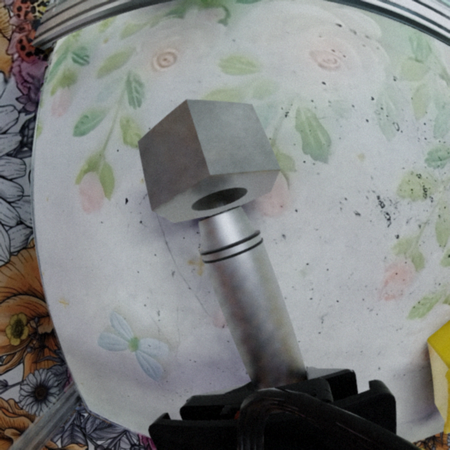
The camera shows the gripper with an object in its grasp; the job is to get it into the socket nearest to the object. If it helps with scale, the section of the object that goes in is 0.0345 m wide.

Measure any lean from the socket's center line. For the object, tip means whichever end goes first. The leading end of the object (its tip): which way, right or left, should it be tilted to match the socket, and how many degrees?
Right, 3°
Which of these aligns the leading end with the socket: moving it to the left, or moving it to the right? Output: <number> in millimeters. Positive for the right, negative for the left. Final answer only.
2
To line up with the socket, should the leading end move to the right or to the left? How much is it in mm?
2 mm right
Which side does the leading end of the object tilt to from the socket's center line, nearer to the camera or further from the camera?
nearer
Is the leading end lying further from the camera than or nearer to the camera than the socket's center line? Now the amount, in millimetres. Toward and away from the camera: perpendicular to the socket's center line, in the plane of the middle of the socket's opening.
Unclear from this view: probably between 19 mm nearer and 9 mm nearer. A closer look or another angle would help.
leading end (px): [219, 212]
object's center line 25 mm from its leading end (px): [235, 256]
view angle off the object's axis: 89 degrees
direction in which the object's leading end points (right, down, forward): [-0.34, -0.94, -0.05]
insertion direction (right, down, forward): [-0.30, -0.94, 0.15]
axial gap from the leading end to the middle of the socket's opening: 11 mm
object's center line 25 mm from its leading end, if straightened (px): [233, 257]
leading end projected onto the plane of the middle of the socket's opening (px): [213, 194]
